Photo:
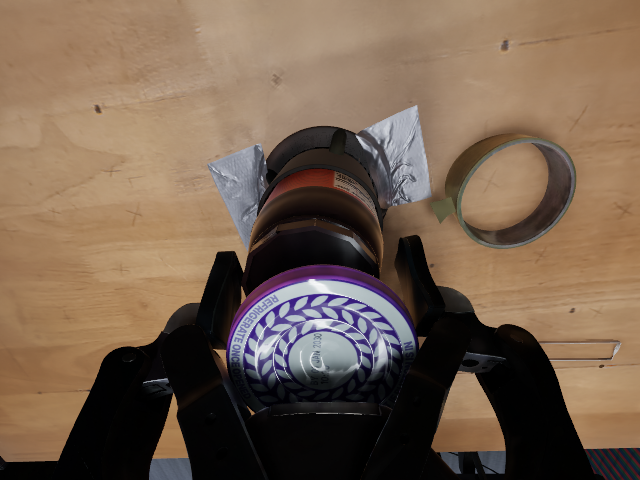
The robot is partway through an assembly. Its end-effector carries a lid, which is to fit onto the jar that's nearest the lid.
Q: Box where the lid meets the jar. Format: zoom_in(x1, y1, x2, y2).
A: zoom_in(170, 160, 480, 470)
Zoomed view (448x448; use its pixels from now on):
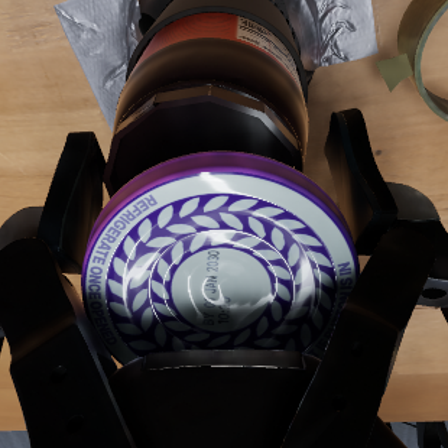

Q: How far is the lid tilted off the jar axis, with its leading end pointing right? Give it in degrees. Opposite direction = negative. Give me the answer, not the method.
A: -3

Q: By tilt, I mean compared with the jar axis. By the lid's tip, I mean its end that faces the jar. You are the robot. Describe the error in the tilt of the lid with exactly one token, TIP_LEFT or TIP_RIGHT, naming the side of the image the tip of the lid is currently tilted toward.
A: TIP_LEFT

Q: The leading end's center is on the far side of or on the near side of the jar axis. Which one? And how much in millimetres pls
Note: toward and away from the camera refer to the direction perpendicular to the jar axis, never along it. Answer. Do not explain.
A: 6 mm to the far side

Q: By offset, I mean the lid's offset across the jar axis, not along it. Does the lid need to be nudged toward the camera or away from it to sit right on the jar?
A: Toward it

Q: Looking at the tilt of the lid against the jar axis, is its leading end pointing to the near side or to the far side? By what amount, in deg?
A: 8° to the far side

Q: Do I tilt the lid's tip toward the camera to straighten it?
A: Yes.
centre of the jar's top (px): [203, 187]
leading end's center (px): [220, 273]
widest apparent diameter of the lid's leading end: 269 px
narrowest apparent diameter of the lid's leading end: 225 px
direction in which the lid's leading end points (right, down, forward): [-0.01, -0.32, 0.95]
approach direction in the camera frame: [0.05, -0.44, 0.89]
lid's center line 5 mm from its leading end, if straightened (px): [219, 289]
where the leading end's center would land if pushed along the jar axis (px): [224, 205]
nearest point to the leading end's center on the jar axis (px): [193, 253]
